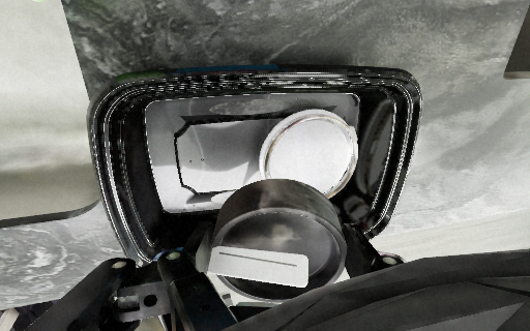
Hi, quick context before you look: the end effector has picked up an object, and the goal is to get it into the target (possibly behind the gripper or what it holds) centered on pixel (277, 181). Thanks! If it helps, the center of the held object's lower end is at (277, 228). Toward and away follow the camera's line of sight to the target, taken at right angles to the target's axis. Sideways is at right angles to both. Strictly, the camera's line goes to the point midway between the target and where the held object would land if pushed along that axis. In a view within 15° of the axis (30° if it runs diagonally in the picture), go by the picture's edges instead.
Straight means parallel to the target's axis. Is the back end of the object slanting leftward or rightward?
It slants leftward.
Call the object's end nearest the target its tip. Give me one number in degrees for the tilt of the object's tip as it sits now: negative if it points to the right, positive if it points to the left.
-16°
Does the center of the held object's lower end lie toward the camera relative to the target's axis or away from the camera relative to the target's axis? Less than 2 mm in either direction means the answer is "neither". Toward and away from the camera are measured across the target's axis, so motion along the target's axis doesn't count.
Away
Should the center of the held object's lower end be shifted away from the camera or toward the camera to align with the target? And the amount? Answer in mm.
Toward, 9.7 mm
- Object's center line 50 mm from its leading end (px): (279, 302)
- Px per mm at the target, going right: 1.4
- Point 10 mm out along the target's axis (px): (281, 189)
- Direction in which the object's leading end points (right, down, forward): [0.02, -0.50, 0.87]
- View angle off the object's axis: 43°
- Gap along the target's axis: 31.6 mm
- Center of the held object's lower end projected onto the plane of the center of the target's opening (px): (264, 200)
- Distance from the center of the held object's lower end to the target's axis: 17.2 mm
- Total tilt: 16°
